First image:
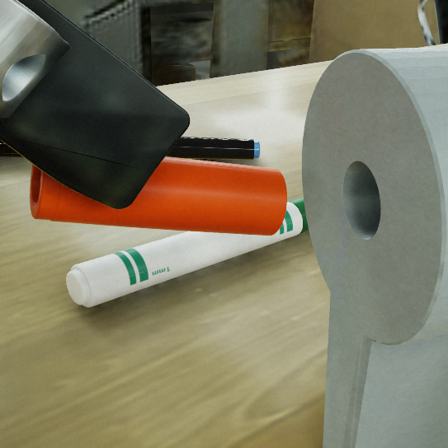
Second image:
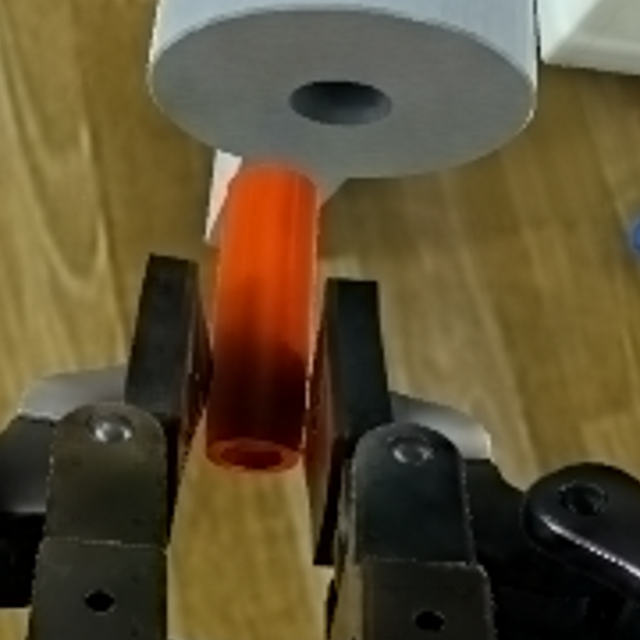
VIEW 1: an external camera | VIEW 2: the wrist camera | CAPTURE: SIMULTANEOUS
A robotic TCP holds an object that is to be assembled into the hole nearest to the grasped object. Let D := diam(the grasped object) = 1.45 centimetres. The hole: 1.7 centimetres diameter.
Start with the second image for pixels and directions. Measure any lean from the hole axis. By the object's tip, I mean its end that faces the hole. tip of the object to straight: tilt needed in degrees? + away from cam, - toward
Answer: -12°
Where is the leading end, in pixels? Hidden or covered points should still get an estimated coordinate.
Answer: (272, 191)
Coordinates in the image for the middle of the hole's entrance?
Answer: (340, 104)
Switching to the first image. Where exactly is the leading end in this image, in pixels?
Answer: (272, 202)
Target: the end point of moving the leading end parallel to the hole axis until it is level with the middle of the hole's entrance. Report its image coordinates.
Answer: (341, 193)
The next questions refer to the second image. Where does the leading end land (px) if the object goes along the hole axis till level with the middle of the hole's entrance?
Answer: (281, 100)
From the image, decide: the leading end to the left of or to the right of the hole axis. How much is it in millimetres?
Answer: left, 10 mm
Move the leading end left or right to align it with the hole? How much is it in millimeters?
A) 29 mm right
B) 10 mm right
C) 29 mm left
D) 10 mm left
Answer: B
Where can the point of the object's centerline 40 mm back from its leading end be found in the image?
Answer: (254, 419)
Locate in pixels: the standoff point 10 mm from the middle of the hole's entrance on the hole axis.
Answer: (336, 159)
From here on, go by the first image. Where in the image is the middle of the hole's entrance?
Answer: (361, 200)
